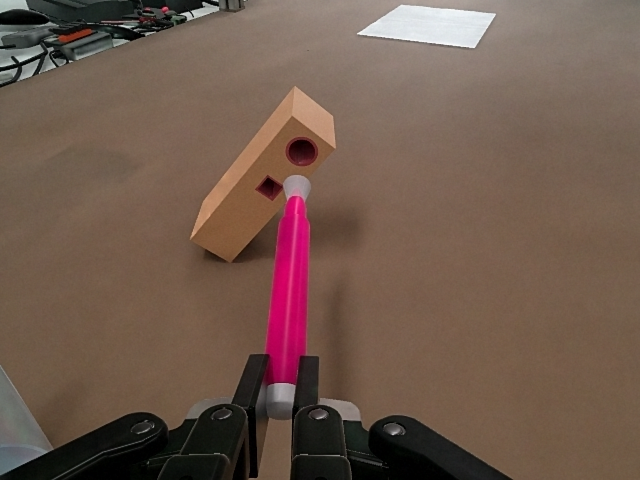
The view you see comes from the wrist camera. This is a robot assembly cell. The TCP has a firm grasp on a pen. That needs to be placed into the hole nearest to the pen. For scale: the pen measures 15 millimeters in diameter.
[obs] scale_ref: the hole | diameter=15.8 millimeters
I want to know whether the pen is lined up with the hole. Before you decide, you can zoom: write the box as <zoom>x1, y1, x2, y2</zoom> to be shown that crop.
<zoom>230, 90, 390, 250</zoom>
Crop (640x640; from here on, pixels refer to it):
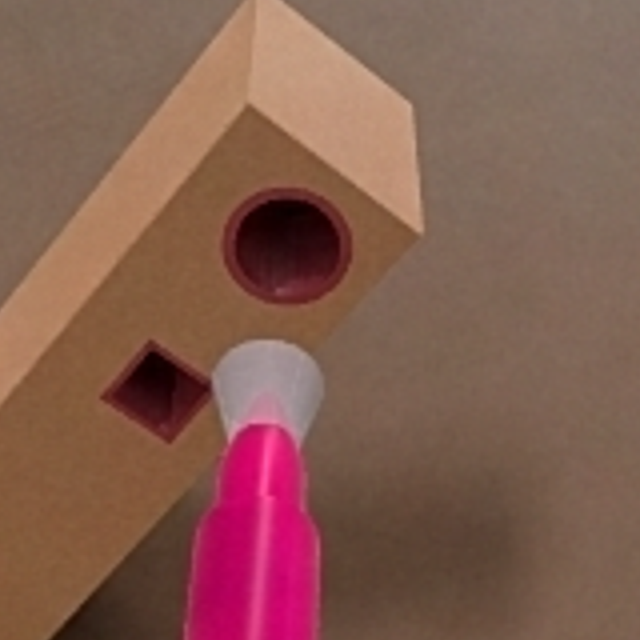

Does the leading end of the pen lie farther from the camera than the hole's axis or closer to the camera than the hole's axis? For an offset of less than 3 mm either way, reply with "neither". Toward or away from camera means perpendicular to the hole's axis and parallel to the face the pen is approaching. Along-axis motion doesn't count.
neither

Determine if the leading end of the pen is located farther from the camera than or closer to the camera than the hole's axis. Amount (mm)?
2 mm farther

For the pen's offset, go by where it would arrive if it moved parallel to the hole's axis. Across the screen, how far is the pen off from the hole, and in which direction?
2 mm to the left

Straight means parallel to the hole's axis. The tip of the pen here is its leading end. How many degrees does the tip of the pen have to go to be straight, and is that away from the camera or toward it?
4°, away from the camera
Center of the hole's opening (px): (287, 247)
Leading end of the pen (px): (268, 378)
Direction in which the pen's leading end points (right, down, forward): [0.00, -0.66, 0.75]
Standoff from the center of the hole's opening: 34 mm
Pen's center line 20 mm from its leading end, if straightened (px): (264, 459)
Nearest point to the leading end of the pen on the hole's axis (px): (282, 363)
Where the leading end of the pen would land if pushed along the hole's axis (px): (275, 261)
